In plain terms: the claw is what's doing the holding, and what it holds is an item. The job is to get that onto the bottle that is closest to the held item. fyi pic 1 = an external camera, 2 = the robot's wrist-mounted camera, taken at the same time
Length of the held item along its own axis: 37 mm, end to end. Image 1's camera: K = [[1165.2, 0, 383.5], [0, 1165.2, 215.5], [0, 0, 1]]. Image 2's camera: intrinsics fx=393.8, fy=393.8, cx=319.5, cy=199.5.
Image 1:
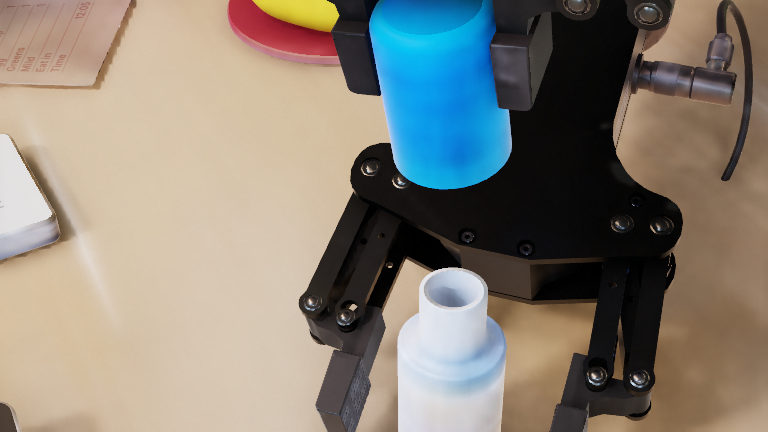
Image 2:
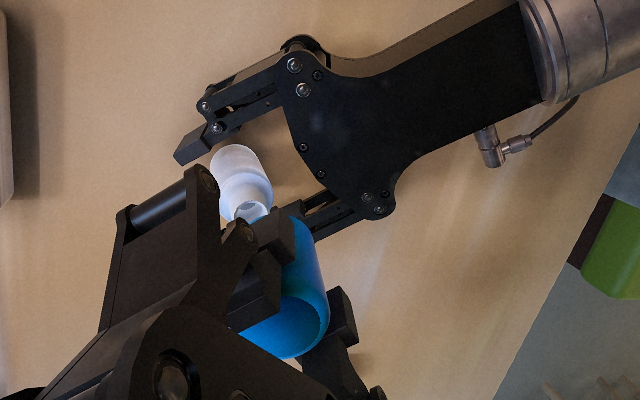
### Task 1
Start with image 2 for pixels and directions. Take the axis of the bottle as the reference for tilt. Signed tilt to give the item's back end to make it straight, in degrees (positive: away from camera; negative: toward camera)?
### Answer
+3°

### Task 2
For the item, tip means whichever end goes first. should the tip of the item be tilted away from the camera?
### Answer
no

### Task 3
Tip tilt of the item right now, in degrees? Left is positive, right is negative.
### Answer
-9°

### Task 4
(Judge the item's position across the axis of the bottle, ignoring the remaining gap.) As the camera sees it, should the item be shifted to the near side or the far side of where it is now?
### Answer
the far side

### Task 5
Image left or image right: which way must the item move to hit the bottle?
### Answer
Image left

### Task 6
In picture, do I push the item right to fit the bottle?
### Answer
No
